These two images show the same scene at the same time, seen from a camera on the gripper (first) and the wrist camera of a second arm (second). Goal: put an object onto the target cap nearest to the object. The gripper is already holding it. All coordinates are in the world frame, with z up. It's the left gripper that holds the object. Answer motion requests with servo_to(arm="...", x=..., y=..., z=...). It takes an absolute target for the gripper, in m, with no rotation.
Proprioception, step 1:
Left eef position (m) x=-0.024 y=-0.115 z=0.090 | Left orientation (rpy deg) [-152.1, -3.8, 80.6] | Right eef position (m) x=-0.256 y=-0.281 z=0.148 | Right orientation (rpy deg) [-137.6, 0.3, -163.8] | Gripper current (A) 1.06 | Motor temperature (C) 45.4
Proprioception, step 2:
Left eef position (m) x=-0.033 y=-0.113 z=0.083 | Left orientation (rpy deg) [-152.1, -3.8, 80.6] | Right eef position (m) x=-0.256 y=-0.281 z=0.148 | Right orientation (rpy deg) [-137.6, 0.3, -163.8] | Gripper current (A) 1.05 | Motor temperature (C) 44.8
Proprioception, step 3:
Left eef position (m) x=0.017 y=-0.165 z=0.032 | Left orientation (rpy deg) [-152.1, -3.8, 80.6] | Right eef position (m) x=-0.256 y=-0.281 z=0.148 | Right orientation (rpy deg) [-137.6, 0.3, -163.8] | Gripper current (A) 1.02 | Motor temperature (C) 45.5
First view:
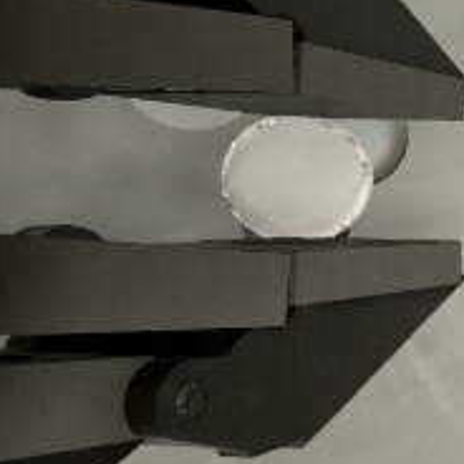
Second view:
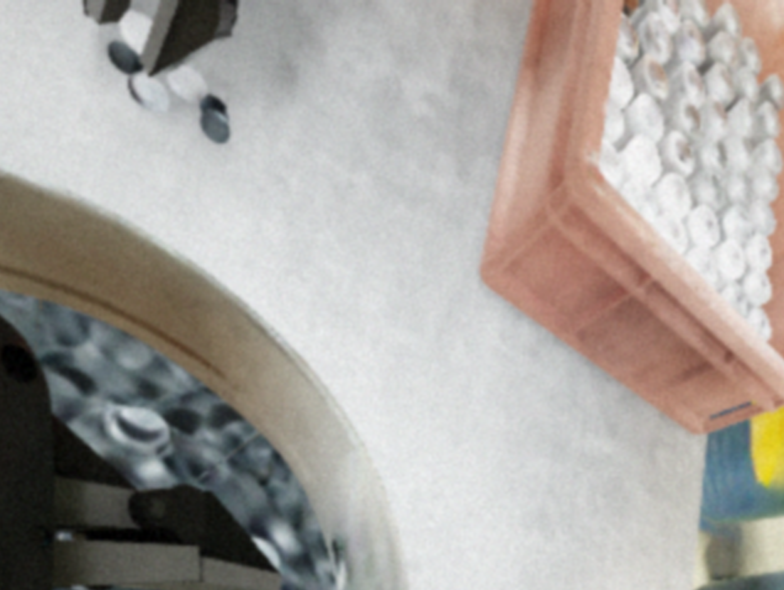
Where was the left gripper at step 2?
x=-0.033 y=-0.113 z=0.083
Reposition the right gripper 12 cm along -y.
servo_to(arm="right", x=-0.256, y=-0.401, z=0.148)
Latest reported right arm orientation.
[-137.6, 0.3, -163.8]
